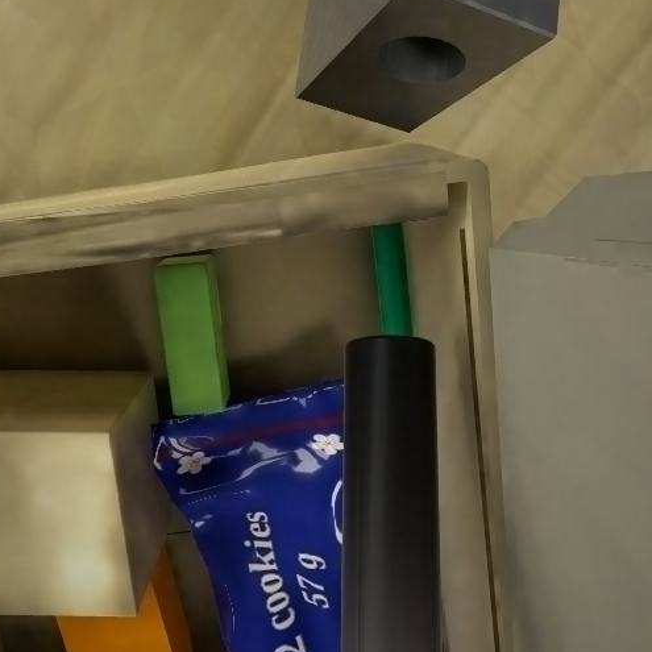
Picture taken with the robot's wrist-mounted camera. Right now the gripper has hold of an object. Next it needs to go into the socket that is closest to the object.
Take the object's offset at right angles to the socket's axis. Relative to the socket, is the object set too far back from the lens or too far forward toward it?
Too far forward toward the lens, 2 mm.
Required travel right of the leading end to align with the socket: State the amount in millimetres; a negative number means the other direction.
0
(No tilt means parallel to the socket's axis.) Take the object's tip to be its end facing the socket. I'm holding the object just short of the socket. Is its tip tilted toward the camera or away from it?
Away from the camera.
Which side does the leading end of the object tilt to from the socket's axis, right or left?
left
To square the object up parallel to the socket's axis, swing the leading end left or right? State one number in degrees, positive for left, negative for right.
-7
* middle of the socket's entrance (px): (419, 61)
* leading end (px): (389, 343)
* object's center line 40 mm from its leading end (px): (391, 603)
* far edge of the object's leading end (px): (388, 352)
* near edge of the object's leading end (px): (390, 333)
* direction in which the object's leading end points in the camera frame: [0.03, -0.96, 0.26]
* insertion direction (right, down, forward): [0.13, -0.98, 0.18]
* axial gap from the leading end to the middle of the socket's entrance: 52 mm
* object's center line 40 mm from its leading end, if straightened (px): (361, 596)
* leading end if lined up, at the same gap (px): (387, 345)
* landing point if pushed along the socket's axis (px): (421, 55)
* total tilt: 8°
